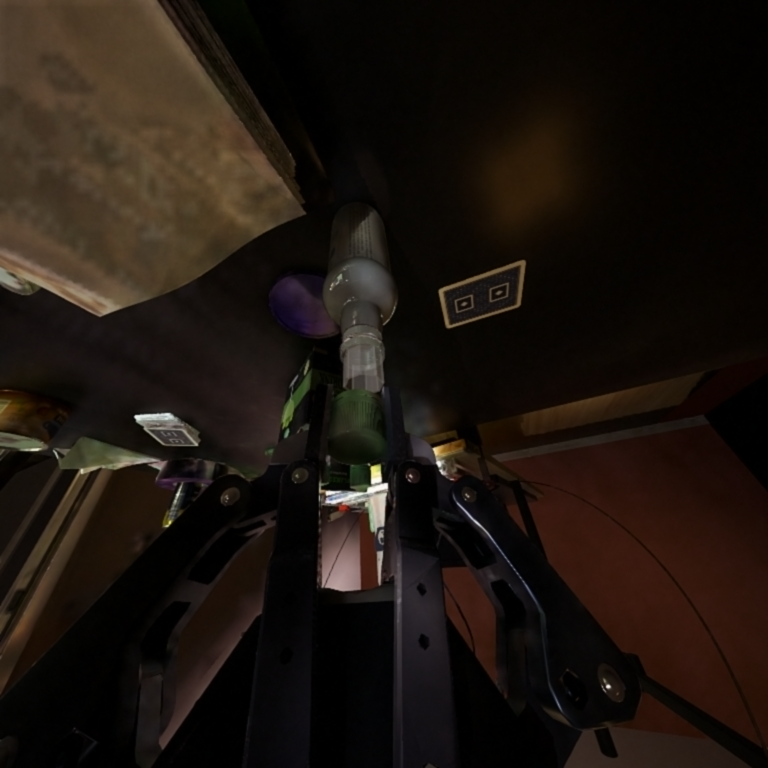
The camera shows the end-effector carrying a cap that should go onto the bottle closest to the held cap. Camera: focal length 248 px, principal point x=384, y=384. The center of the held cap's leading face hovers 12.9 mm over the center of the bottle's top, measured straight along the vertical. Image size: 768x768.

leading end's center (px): x=357, y=408
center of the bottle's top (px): x=363, y=384
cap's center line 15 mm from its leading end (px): x=357, y=434
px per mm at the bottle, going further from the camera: 1.1
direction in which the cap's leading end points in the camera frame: [-0.08, -0.66, 0.74]
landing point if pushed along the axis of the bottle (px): x=357, y=385
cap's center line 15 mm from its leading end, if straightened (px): x=358, y=438
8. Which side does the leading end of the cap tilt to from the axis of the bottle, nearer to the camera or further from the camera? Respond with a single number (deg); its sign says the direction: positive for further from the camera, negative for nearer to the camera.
14
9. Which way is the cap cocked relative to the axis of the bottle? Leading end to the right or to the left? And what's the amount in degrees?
right, 1°
